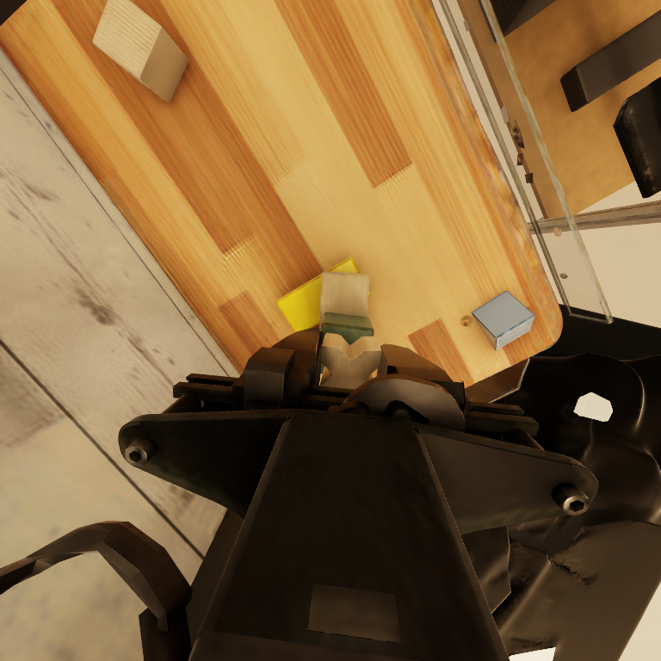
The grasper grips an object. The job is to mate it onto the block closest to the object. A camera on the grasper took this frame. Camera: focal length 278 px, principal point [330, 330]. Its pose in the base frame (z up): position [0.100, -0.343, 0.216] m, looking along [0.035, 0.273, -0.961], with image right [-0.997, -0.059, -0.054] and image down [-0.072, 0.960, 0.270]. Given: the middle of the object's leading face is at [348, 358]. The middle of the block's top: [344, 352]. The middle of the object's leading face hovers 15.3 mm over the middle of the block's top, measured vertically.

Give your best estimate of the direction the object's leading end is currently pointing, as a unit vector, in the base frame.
[-0.01, 0.06, -1.00]
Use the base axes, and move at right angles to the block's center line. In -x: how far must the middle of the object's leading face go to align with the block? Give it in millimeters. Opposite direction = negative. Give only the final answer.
-2.1
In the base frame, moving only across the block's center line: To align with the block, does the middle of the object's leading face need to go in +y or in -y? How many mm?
+y, 2.4 mm
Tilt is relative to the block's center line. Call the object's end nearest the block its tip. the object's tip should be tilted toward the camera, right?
yes
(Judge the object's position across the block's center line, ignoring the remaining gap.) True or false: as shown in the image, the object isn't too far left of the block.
True
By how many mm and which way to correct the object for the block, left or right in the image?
2.3 mm left
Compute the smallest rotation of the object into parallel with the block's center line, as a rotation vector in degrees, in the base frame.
[-4, -1, 0]
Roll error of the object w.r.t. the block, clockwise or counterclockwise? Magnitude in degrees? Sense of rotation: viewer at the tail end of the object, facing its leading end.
Counterclockwise, 2°
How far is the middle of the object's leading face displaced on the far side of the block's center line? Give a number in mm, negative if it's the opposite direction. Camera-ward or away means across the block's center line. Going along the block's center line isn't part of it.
-2.2
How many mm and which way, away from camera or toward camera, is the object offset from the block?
2.2 mm toward the camera.
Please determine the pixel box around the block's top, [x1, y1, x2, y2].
[315, 322, 375, 380]
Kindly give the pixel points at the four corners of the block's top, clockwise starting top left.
[320, 322], [375, 329], [366, 380], [315, 373]
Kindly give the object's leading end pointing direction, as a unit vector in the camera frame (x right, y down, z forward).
[0.06, -0.21, 0.98]
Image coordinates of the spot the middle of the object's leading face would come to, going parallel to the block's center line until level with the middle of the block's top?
[348, 348]
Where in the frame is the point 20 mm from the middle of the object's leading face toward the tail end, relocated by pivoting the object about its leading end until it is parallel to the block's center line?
[349, 376]
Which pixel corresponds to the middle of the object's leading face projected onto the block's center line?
[344, 362]
